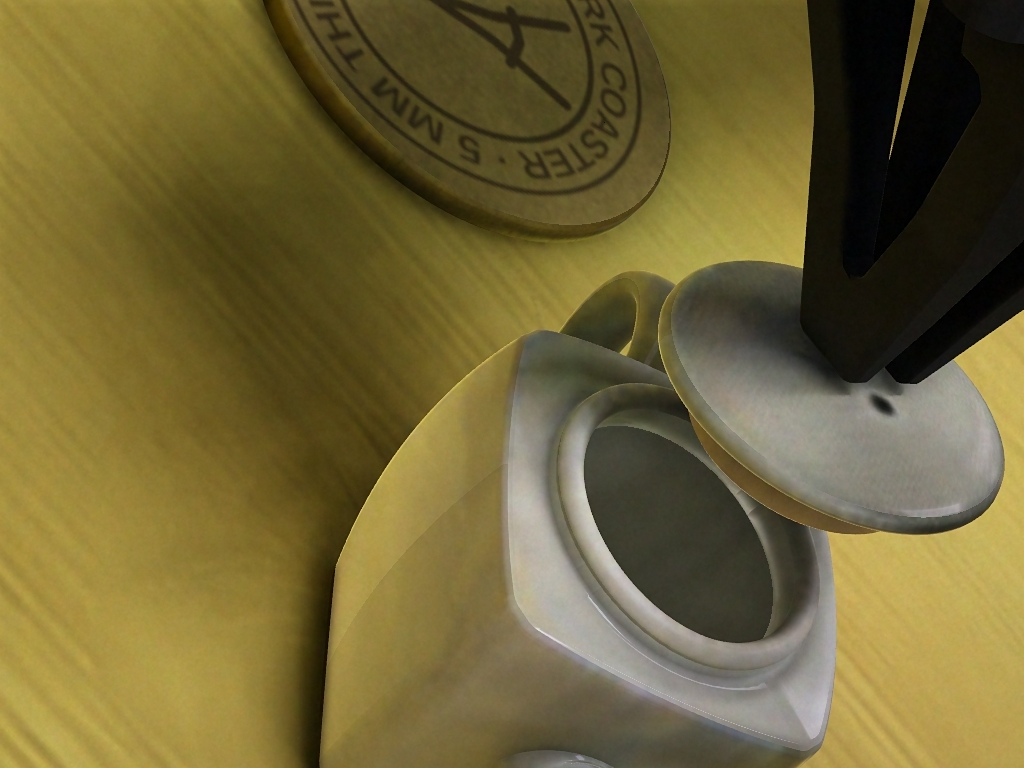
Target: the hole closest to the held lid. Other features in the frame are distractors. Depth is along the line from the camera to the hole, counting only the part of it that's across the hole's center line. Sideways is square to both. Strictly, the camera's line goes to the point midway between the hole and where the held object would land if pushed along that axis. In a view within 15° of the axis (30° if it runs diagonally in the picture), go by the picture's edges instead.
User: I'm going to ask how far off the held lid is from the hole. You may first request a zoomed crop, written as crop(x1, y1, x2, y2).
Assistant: crop(410, 170, 980, 740)
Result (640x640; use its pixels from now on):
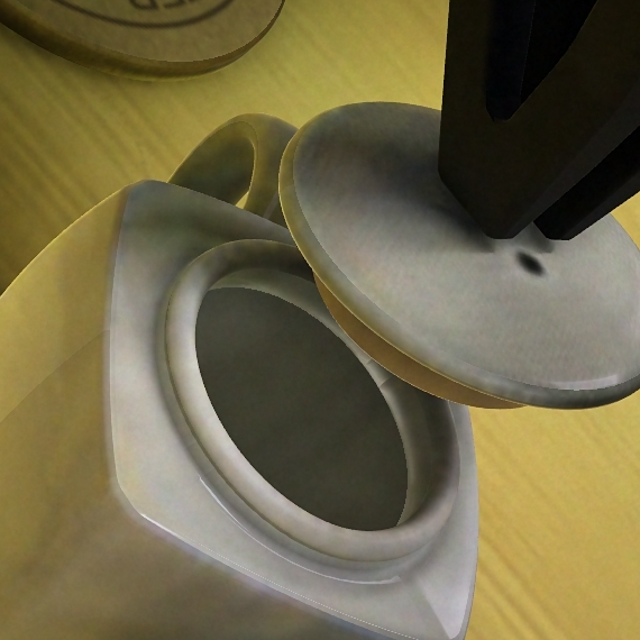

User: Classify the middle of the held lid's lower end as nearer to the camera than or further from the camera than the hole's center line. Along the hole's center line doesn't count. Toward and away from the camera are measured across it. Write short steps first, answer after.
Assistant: Leading end at (436, 311), hole at (322, 391)
Gap along the axis ≈ 14.8 mm
Pushed straight in, it lands at (365, 367)
Its miss has a component of 48.3 px further from the camera
Scale that way ≈ 4.61 px/mm
Offset = 48.3 / 4.61 = 10.5 mm
Answer: Further
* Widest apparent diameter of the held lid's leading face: 281 px
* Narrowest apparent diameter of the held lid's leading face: 151 px
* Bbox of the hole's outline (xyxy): [197, 257, 443, 528]
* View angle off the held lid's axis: 57°
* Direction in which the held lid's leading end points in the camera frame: [-0.40, 0.72, 0.56]
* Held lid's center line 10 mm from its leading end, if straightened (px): (485, 272)
